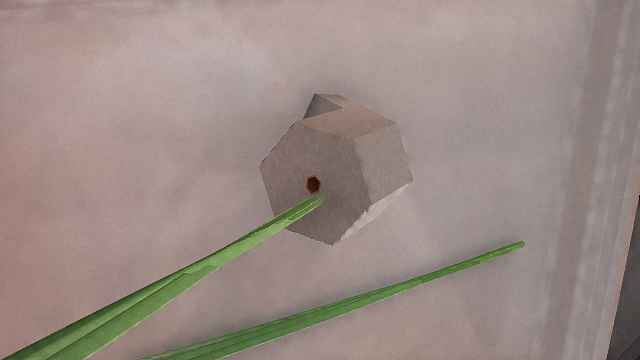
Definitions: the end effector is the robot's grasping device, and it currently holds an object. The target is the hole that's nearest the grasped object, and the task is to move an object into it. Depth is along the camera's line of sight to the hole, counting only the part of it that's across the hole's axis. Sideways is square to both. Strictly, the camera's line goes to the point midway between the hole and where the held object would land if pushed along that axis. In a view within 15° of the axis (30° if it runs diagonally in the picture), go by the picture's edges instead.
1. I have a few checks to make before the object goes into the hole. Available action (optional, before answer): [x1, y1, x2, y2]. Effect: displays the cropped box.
[270, 140, 370, 240]
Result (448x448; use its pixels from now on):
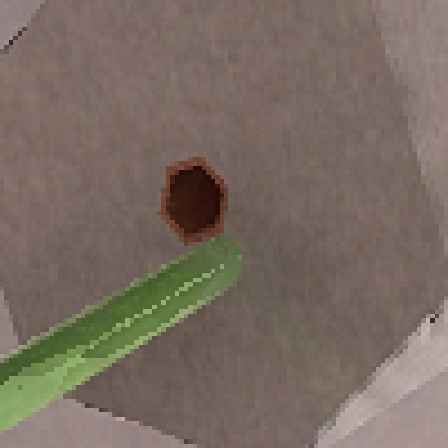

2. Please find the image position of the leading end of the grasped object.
(225, 259)

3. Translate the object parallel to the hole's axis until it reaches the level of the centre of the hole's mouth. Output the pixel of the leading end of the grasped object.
(231, 256)

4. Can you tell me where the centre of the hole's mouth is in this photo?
(194, 200)

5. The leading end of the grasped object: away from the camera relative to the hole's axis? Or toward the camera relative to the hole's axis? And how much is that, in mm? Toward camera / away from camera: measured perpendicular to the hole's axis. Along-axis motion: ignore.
Toward, 0.7 mm

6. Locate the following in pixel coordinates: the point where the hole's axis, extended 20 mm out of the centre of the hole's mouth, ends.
(47, 268)

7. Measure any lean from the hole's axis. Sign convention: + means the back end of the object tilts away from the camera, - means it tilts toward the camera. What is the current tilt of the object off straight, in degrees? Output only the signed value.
-6

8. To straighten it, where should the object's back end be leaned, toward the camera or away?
It should be leaned away from the camera.

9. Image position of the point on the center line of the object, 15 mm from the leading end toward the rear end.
(140, 308)

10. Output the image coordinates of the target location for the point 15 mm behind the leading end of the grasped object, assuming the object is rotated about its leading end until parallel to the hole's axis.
(118, 313)

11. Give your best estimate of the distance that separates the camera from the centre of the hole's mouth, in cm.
21.5 cm

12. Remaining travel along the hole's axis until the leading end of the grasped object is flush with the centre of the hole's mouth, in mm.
0.9 mm

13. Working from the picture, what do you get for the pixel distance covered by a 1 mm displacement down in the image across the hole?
15.0
